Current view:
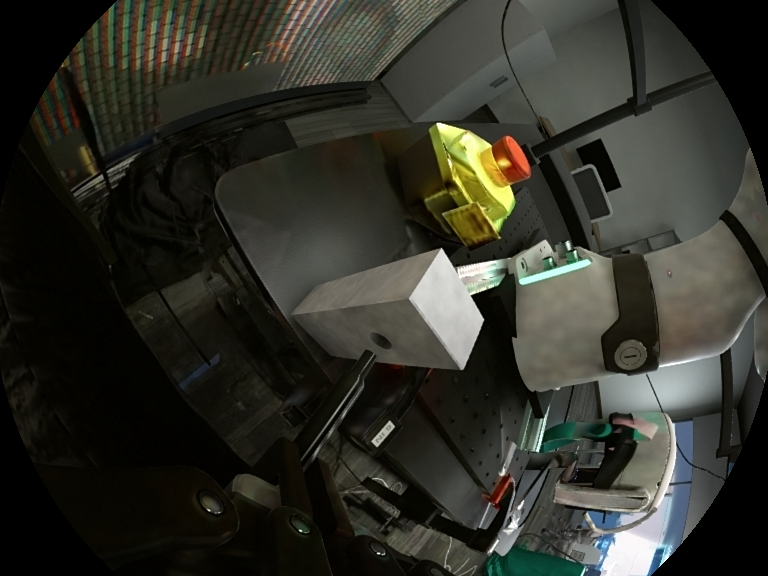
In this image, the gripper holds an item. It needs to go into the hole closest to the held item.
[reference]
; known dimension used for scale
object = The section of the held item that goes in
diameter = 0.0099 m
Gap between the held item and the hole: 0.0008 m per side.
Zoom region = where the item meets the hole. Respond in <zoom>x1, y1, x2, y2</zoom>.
<zoom>320, 310, 450, 440</zoom>
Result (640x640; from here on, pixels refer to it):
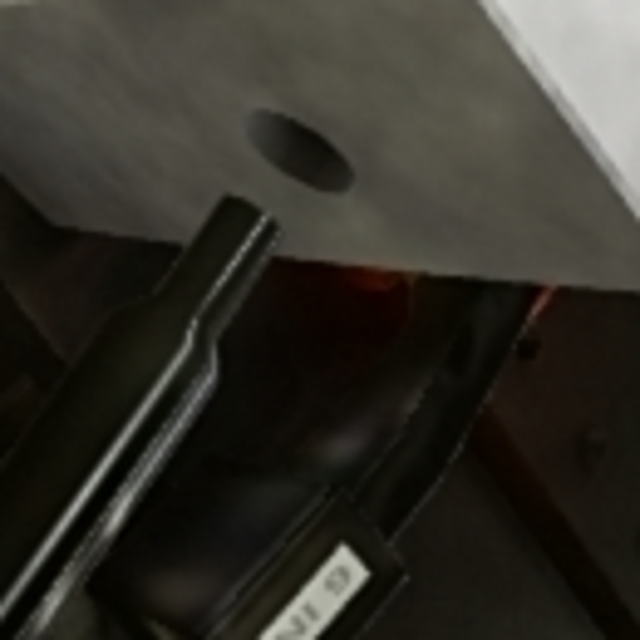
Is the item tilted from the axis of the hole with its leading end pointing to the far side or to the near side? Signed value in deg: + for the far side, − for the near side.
0
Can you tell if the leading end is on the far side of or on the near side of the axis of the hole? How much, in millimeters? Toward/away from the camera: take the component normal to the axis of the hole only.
Near side, 8.6 mm
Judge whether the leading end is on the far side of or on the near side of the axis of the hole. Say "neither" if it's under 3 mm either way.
Near side
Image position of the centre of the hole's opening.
[298, 153]
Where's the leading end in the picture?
[251, 217]
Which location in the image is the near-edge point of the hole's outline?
[314, 130]
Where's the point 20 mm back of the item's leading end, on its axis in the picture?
[111, 421]
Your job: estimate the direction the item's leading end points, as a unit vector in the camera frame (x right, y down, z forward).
[0.50, -0.67, 0.55]
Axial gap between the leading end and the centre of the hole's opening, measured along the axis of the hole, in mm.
10.9 mm
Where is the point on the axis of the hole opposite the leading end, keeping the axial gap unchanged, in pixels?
[234, 248]
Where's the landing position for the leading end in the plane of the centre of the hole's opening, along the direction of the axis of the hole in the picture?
[319, 116]
